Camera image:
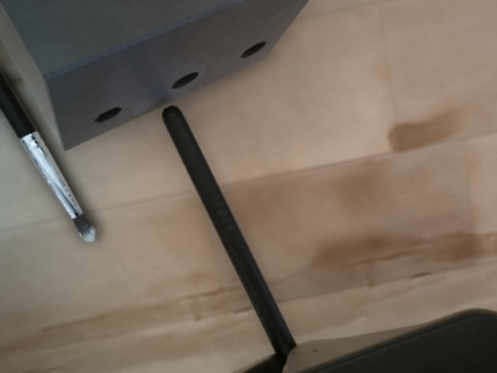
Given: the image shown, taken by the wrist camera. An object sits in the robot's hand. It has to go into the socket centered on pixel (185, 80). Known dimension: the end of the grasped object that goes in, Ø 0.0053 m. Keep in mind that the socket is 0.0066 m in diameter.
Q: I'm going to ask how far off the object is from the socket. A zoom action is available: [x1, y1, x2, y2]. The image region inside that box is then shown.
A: [80, 70, 270, 260]
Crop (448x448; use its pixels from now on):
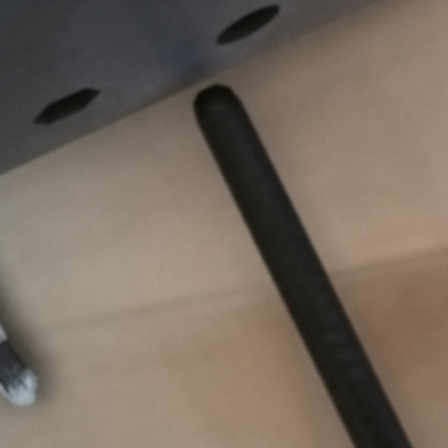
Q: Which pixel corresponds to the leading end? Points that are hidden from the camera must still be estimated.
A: [207, 87]
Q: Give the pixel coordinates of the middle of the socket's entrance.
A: [248, 25]
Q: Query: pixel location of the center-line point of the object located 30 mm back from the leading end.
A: [341, 359]
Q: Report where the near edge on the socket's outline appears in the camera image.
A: [244, 15]
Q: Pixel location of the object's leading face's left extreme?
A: [186, 97]
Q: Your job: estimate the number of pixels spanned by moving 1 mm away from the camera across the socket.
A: 3.0
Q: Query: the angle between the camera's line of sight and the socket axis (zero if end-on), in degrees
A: 75°
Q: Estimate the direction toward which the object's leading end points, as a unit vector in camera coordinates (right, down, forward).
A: [-0.41, -0.88, -0.24]
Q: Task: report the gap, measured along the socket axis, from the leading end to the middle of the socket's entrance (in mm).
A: 1.6 mm
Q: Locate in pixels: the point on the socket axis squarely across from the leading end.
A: [257, 40]
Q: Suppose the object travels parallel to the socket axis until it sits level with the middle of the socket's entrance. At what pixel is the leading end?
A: [198, 72]
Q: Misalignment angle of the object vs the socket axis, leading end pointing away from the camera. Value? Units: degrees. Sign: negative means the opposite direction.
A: -15
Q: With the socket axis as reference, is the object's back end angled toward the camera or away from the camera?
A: Away
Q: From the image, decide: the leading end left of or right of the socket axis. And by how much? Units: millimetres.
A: Left, 6.1 mm
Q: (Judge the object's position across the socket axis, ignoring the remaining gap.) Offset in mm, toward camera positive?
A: -6.2 mm
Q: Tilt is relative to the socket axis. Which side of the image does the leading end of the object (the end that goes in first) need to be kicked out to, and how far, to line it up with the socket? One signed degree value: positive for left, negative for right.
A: 4°
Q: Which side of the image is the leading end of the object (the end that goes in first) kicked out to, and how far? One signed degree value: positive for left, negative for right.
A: -4°
